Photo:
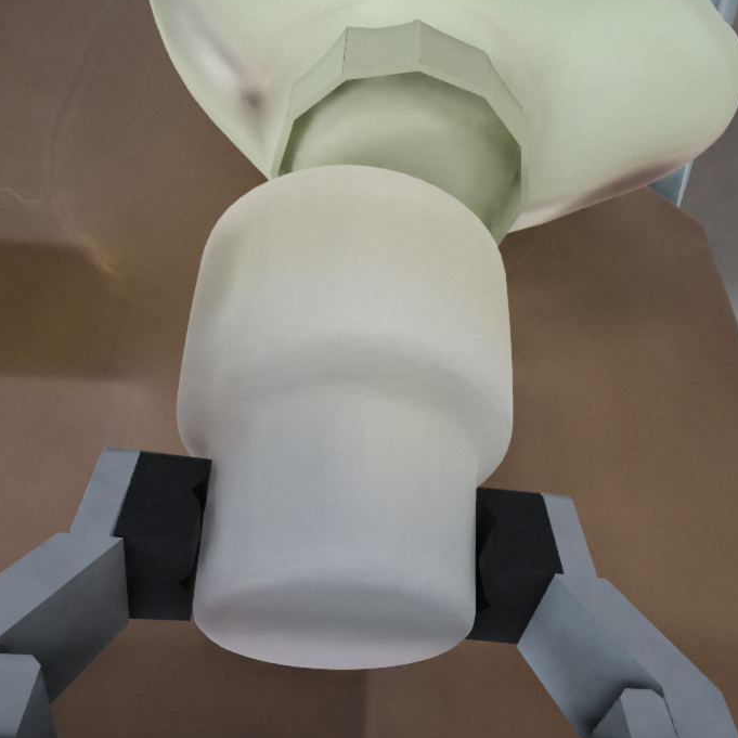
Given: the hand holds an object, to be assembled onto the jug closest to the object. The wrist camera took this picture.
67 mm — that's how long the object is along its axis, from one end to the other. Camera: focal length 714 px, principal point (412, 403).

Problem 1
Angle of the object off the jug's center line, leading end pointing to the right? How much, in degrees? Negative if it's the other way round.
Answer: 0
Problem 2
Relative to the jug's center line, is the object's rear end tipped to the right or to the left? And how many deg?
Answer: 0°
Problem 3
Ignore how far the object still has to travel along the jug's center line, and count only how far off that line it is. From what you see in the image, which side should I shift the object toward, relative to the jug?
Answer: The right
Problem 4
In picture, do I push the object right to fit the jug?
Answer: Yes
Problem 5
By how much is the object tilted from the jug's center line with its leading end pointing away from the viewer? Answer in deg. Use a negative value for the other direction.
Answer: 1
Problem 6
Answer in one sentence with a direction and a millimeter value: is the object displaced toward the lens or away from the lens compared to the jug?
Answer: It is displaced 10.0 mm away from the lens.
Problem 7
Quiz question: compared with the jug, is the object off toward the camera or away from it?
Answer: Away from it
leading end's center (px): (355, 288)
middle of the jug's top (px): (401, 187)
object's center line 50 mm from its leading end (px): (341, 520)
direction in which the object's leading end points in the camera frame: [0.00, -0.80, 0.59]
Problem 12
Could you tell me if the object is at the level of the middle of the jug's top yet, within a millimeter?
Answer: no
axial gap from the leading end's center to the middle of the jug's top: 18.5 mm
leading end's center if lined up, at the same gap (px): (400, 252)
